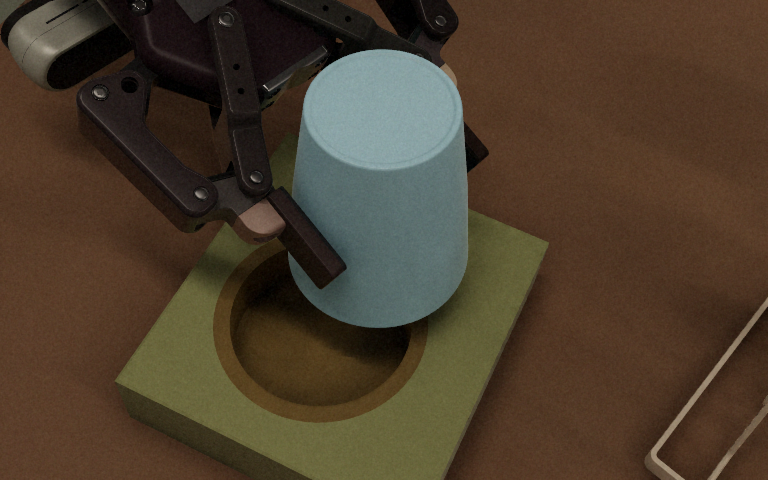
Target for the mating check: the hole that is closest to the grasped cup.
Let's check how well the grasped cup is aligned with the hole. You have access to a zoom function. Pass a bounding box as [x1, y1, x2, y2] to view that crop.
[100, 40, 540, 480]
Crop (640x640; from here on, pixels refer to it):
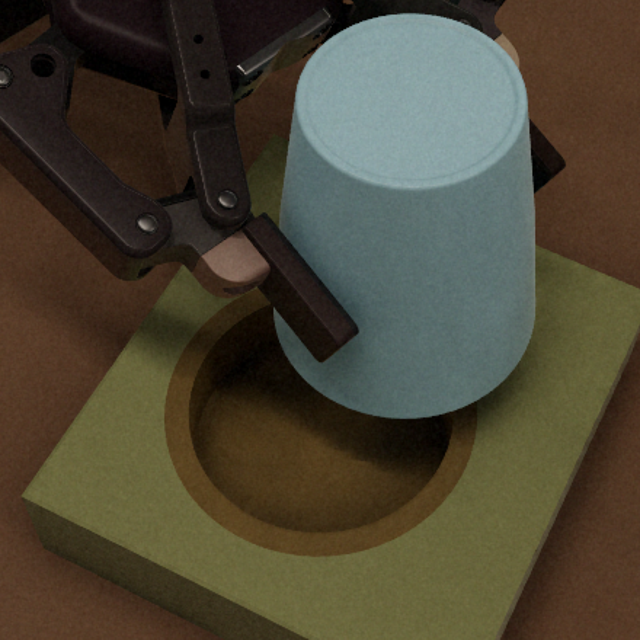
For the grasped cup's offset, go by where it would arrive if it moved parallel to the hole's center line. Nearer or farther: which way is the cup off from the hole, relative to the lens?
Farther
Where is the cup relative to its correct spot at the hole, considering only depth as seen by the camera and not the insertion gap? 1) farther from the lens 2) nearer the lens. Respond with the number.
1
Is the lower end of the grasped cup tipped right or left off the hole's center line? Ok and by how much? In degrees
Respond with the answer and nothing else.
right, 2°
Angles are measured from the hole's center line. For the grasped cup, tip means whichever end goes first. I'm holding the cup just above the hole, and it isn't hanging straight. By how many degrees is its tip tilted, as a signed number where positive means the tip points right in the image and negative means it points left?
2°
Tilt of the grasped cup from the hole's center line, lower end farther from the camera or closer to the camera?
closer
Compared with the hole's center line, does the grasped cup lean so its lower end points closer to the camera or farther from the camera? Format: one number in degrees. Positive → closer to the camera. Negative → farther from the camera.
2
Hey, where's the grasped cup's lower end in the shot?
(404, 304)
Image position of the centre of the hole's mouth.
(322, 407)
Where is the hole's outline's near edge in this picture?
(313, 533)
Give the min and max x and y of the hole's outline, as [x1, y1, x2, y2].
[188, 294, 452, 531]
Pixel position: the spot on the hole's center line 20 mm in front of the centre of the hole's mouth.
(322, 372)
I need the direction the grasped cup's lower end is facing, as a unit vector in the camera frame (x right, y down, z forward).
[-0.03, 0.56, 0.83]
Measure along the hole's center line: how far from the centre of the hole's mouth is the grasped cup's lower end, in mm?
19.2 mm
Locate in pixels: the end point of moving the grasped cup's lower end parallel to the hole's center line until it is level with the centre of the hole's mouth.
(401, 338)
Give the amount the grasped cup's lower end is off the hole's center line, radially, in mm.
32.0 mm
